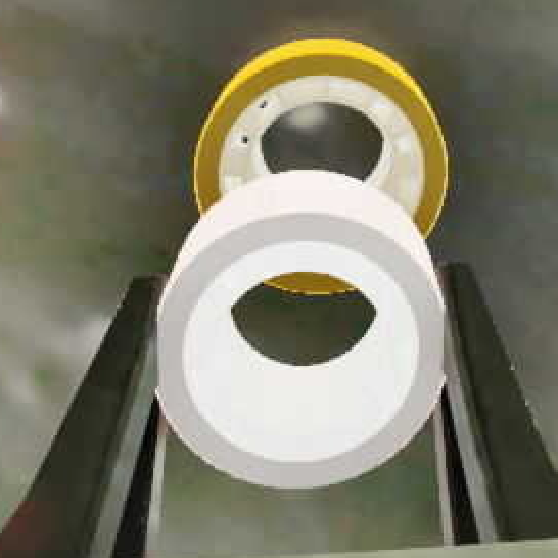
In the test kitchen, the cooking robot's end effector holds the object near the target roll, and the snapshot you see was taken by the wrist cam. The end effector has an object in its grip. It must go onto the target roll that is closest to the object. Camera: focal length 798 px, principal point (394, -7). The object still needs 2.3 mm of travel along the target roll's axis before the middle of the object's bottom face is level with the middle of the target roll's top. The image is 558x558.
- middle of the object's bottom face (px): (305, 295)
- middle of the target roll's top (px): (322, 175)
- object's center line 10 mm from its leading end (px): (303, 327)
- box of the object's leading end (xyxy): [172, 169, 434, 416]
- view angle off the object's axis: 28 degrees
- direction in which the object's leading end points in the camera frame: [-0.09, -0.12, 0.99]
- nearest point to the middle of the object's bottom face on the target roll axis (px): (322, 180)
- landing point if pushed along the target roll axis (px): (305, 288)
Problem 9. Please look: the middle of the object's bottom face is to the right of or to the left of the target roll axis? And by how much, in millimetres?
2.5 mm left
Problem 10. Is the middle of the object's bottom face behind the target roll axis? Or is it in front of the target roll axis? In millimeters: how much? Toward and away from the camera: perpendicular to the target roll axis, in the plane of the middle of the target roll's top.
20.1 mm behind
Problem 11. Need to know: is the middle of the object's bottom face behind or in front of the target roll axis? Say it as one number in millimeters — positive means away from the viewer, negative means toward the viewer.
20.1
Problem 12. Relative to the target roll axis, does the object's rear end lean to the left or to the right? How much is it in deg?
0 degrees
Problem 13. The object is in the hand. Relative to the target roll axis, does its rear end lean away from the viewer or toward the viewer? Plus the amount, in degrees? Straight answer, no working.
0 degrees
